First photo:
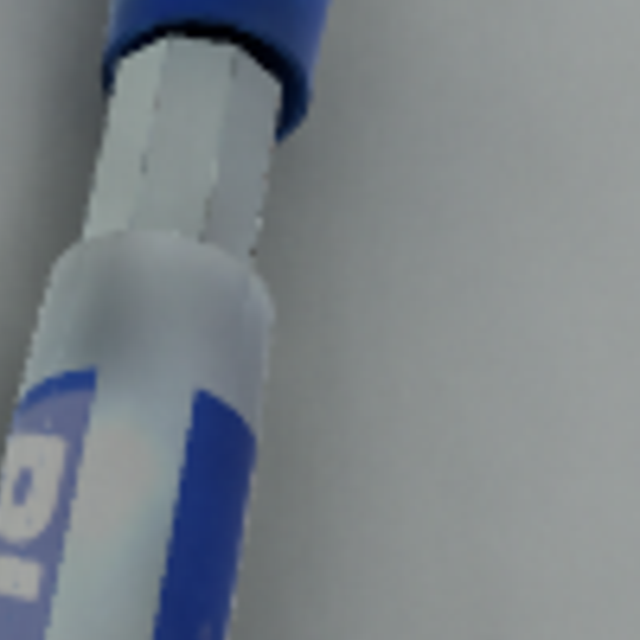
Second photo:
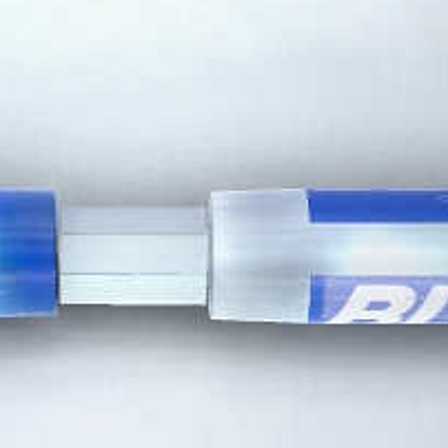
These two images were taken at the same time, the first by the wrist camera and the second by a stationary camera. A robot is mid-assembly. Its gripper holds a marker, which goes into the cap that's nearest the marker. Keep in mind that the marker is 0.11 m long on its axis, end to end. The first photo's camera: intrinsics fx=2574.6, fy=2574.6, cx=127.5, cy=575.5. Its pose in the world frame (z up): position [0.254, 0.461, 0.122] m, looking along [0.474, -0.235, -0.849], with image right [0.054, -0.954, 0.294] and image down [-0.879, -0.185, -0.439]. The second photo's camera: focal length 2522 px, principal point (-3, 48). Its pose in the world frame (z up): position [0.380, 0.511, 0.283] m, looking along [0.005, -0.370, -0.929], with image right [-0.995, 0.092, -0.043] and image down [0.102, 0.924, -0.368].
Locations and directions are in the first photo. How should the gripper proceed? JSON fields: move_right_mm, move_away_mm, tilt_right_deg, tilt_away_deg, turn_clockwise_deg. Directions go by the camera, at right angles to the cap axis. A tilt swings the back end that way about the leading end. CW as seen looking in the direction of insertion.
{"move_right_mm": 0.4, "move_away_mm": -0.2, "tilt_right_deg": 0, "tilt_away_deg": 0, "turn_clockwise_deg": 0}
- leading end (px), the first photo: (198, 94)
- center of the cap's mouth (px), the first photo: (205, 87)
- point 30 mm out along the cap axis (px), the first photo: (146, 421)
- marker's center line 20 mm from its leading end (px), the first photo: (157, 312)
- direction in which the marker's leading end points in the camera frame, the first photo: [0.16, -0.86, 0.49]
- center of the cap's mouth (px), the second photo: (55, 252)
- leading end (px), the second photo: (61, 255)
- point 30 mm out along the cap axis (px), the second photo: (294, 250)
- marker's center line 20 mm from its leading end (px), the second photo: (219, 255)
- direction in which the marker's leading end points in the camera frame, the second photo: [-1.00, 0.00, 0.04]
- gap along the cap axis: 0.7 mm
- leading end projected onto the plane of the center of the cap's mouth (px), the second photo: (55, 255)
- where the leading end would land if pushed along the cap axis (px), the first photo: (199, 87)
